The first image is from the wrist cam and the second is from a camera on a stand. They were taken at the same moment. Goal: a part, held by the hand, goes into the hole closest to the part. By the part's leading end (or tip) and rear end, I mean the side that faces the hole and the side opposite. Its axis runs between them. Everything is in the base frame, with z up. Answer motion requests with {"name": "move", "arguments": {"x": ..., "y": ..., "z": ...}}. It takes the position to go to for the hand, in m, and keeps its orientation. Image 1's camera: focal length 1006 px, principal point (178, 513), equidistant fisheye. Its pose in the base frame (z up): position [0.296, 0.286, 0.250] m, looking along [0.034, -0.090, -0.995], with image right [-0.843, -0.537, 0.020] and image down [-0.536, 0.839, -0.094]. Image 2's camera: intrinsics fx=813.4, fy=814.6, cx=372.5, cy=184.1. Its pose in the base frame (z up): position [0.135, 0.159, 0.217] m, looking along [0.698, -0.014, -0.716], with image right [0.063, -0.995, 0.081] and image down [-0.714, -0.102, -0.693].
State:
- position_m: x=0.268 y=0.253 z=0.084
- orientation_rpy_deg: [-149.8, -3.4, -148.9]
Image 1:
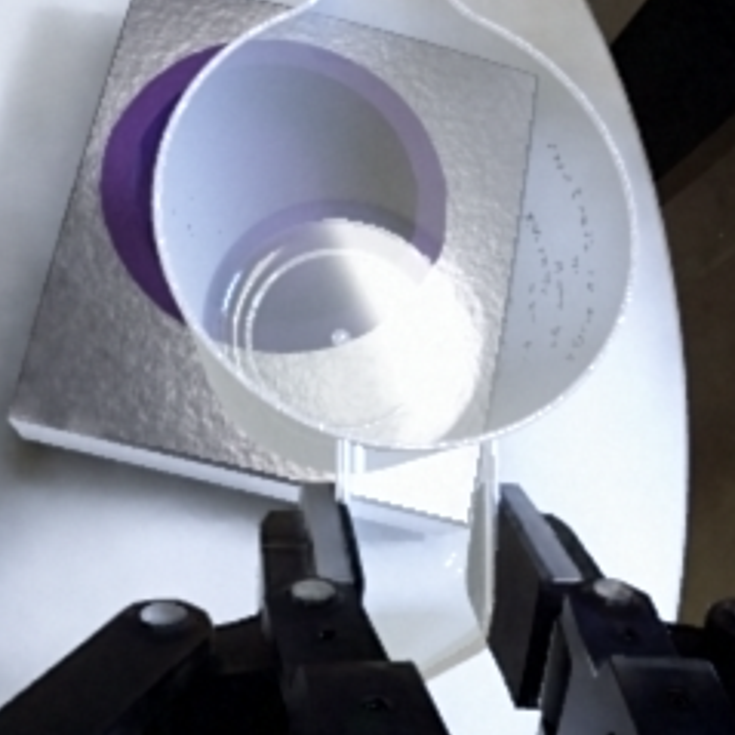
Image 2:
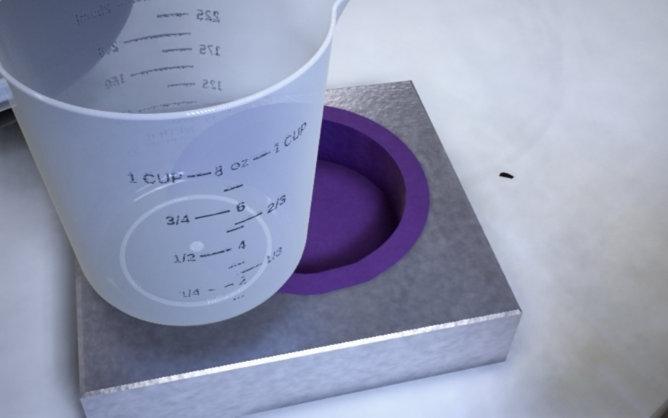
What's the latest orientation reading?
[-149.8, -3.4, -148.9]
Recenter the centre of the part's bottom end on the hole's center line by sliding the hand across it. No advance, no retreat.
{"name": "move", "arguments": {"x": 0.302, "y": 0.225, "z": 0.084}}
